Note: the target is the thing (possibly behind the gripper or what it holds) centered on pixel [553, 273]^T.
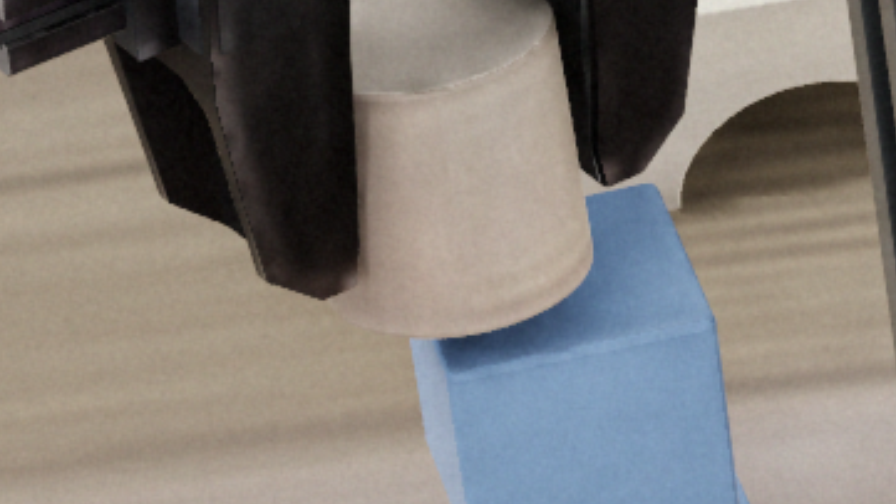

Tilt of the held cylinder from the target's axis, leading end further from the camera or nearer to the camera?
nearer

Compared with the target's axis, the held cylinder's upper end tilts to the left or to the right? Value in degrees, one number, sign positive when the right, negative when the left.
-3

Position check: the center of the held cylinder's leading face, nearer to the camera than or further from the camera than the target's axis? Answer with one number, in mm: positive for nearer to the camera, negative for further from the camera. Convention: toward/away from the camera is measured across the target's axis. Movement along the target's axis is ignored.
5.5
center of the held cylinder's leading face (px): (460, 277)
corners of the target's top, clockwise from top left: (391, 230), (656, 175), (717, 316), (447, 373)
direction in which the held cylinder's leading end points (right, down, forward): [0.13, 0.88, 0.46]
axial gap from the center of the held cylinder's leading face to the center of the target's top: 4.6 mm
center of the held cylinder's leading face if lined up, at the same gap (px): (549, 237)
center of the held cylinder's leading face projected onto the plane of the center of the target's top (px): (465, 313)
